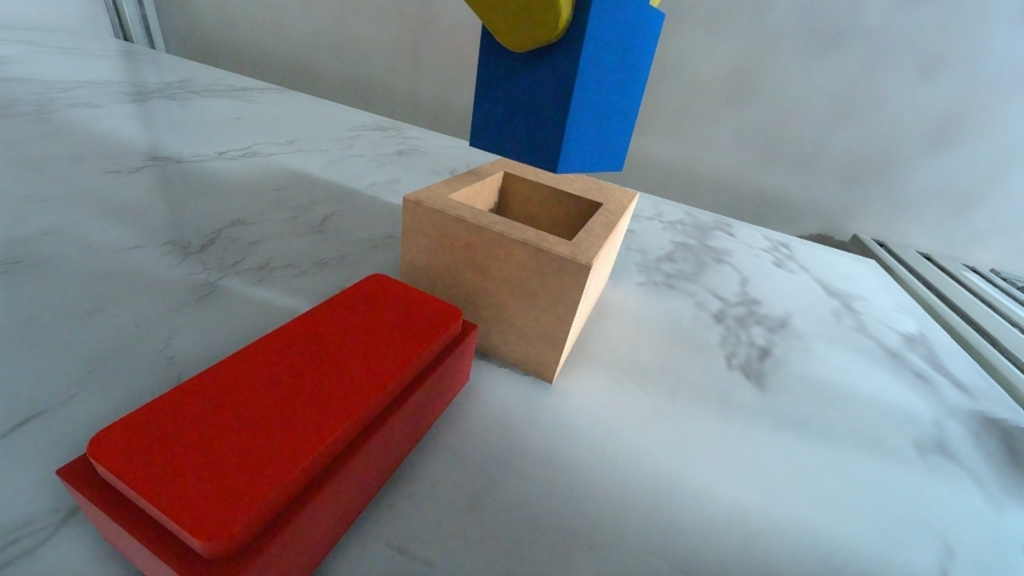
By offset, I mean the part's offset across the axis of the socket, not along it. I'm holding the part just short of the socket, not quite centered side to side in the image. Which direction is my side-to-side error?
Rightward.

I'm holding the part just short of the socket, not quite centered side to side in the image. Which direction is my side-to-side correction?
Leftward.

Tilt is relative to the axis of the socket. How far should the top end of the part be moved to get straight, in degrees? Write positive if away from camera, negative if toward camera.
-6°

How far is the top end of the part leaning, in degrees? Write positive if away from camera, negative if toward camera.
+6°

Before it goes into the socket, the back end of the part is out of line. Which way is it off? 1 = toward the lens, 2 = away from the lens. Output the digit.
2

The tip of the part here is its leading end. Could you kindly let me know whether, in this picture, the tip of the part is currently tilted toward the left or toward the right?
The tip is tilted toward the right.

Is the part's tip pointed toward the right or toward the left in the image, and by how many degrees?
Toward the right, 2°
